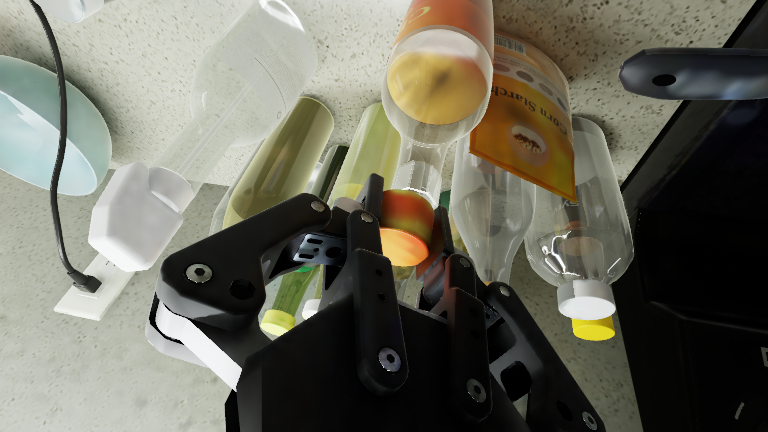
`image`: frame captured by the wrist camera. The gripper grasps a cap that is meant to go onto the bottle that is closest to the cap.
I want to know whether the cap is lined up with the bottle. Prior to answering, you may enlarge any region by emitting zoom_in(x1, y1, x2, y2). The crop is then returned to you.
zoom_in(340, 150, 450, 260)
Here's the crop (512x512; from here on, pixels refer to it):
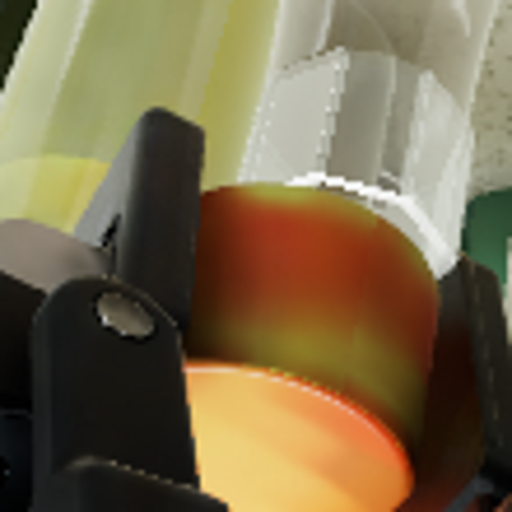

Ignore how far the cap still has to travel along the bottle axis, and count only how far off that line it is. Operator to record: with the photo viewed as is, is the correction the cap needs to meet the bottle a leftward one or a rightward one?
Rightward

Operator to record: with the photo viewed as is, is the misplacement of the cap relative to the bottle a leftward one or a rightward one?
Leftward

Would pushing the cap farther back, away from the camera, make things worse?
No

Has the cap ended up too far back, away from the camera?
No

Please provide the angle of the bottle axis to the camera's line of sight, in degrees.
50 degrees

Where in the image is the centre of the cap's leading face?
[293, 277]

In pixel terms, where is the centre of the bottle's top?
[335, 256]

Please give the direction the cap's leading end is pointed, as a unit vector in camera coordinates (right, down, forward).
[0.22, -0.78, 0.58]

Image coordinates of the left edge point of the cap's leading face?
[149, 245]

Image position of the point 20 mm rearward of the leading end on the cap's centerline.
[254, 437]

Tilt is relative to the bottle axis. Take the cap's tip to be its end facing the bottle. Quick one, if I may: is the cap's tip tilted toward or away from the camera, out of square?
Toward

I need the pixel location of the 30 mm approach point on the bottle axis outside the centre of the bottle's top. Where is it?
[287, 492]

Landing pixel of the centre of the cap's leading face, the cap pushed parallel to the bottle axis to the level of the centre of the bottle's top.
[301, 238]
